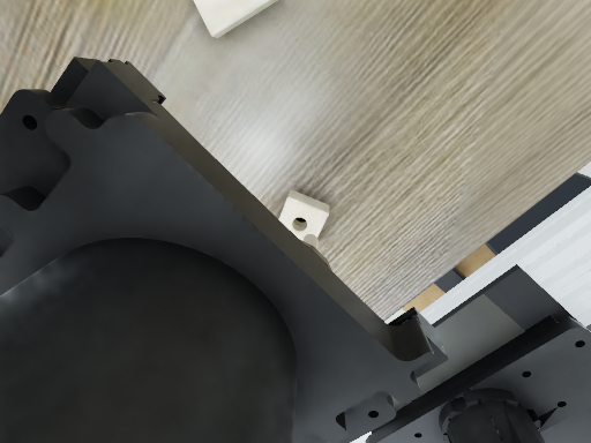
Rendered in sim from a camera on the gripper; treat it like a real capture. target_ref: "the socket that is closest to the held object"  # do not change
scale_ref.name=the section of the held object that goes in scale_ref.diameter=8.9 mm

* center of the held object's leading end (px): (310, 240)
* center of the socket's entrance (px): (299, 224)
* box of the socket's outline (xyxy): [292, 217, 306, 231]
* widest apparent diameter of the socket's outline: 15 px
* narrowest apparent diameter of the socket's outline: 14 px
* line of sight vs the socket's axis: 24°
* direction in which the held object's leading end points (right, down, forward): [0.08, -0.36, 0.93]
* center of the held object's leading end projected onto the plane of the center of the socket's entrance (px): (313, 224)
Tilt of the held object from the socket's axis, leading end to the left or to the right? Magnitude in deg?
Unclear from this view: probably between 22° left and 22° right. A closer look or another angle would help.
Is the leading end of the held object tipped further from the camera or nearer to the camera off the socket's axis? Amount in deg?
Hard to tell from this view: somewhere between 5° nearer and 42° further. I'd look again from closer, or from another side.
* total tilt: 3°
